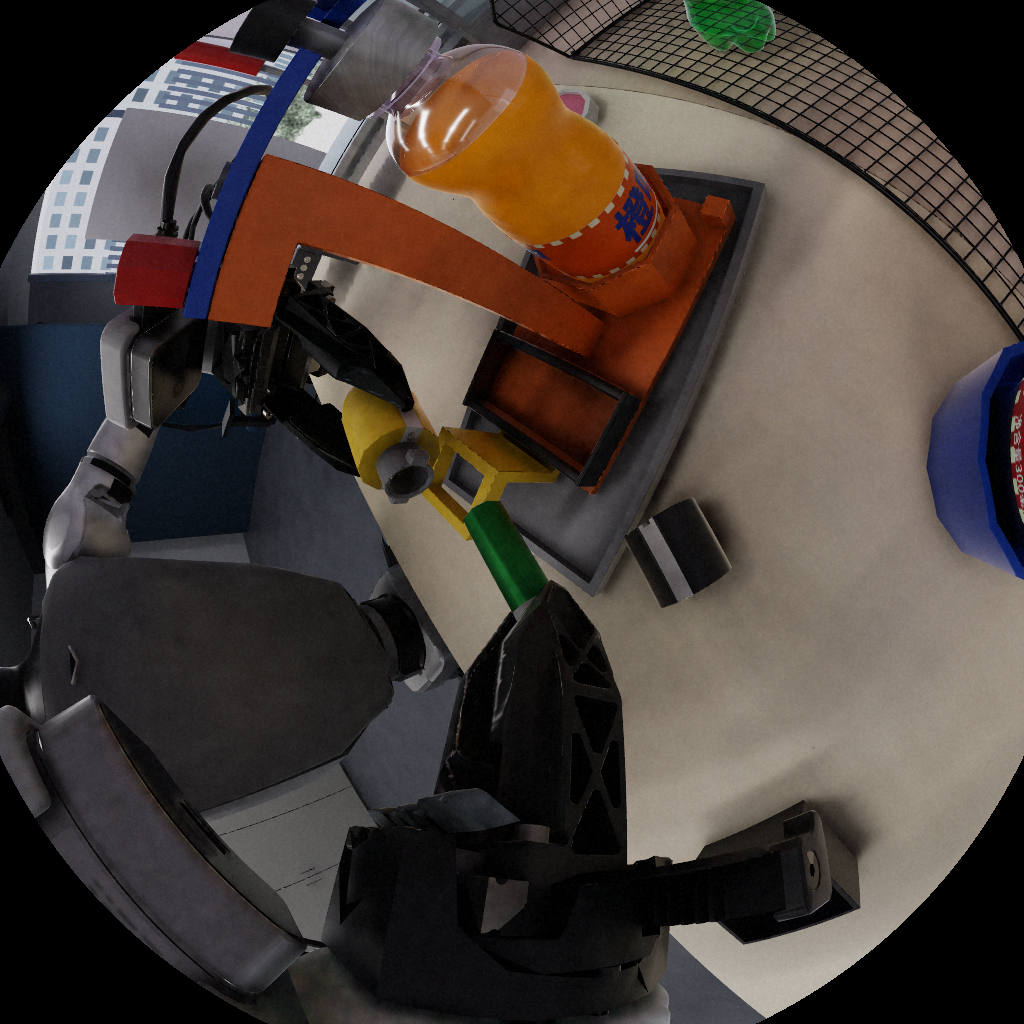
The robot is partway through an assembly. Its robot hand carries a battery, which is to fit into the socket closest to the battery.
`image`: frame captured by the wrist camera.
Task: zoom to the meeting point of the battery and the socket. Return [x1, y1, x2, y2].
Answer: [300, 350, 630, 680]
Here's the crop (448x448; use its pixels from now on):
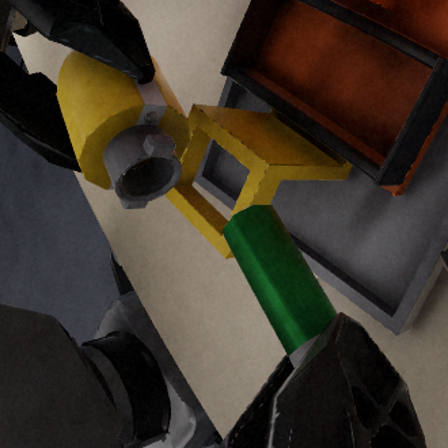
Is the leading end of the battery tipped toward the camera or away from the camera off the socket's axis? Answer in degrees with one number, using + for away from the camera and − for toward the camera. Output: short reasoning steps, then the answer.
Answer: Leading end at (247, 221)
30 mm back along its center line: (304, 321)
If it were straight, that would be at (305, 321)
The difference has a component of 0.2 px toward the camera
At about 1.25 px/mm, that's 0.2 / 1.25 = 0.2 mm
Its tail end leans asin(0.2 / 30) = 0° that way
So: 0
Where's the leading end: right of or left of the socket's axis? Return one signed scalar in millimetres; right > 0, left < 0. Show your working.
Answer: Leading end at (247, 221), socket at (149, 180)
Gap along the axis ≈ 26.8 mm
Pushed straight in, it lands at (205, 146)
Its miss has a component of 65.6 px right
Scale that way ≈ 3.61 px/mm
Offset = 65.6 / 3.61 = 18.2 mm
So: +18.2
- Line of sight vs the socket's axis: 53°
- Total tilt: 0°
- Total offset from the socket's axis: 18.2 mm
